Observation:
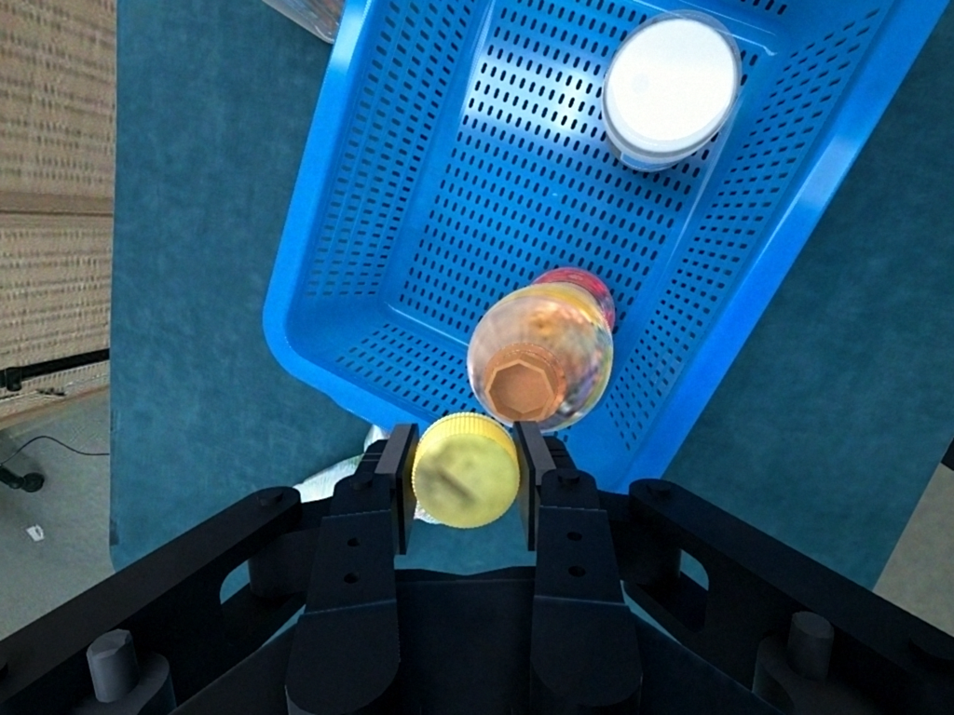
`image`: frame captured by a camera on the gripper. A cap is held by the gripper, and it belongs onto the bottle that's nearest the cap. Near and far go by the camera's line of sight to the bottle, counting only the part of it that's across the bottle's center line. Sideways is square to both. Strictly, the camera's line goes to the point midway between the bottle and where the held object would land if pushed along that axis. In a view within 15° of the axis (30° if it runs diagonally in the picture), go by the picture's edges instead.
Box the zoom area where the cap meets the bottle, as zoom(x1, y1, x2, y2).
zoom(370, 320, 640, 590)
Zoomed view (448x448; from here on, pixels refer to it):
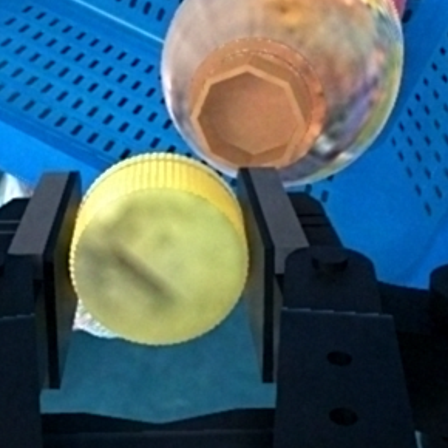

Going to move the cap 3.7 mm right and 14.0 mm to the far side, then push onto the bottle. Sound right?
Not yet. That move goes the wrong way. Swing the cap's back end 14° left and 7° to the far side, pivoting on its leading end. Shift the cap 3.7 mm right and 14.0 mm to the near side. Then guide it straight on.
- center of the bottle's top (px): (246, 121)
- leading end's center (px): (159, 232)
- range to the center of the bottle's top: 17.9 cm
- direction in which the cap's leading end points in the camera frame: [-0.03, -0.23, 0.97]
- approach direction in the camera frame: [0.24, -0.22, 0.95]
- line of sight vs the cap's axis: 25°
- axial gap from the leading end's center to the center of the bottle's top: 35.9 mm
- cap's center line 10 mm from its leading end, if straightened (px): (144, 256)
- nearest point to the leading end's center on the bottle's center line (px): (213, 181)
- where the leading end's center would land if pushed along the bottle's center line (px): (201, 164)
